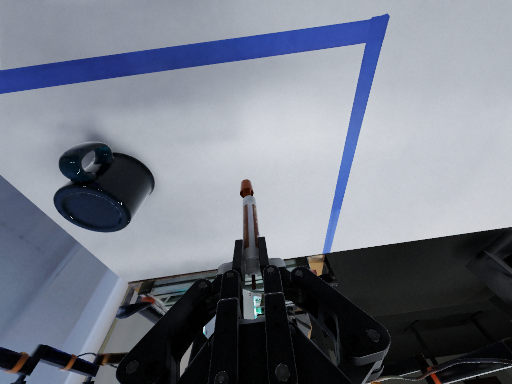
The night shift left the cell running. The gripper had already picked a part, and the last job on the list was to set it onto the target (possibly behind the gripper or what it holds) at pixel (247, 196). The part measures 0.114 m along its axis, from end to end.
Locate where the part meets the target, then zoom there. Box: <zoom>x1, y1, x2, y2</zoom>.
<zoom>200, 150, 300, 250</zoom>
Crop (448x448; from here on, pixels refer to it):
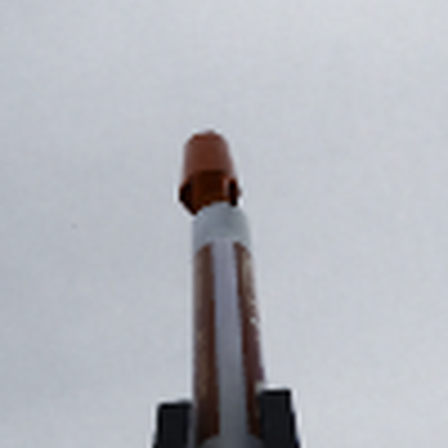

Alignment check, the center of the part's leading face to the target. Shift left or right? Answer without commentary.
Left

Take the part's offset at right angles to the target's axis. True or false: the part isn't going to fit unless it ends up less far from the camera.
True

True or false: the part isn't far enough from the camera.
False

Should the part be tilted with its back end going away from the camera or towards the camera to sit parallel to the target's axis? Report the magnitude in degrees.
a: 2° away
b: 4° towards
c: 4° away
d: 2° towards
c

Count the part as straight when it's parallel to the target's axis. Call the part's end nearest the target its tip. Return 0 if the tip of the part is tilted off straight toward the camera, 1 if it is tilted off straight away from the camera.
1

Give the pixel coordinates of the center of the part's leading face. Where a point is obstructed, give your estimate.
(220, 227)

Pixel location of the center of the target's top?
(210, 206)

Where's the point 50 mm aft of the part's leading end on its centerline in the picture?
(227, 351)

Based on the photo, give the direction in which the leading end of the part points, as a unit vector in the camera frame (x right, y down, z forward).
[-0.06, -0.55, 0.83]

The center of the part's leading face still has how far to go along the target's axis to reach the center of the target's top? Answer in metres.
0.0033 m

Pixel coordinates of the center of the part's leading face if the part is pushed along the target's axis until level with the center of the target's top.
(220, 220)
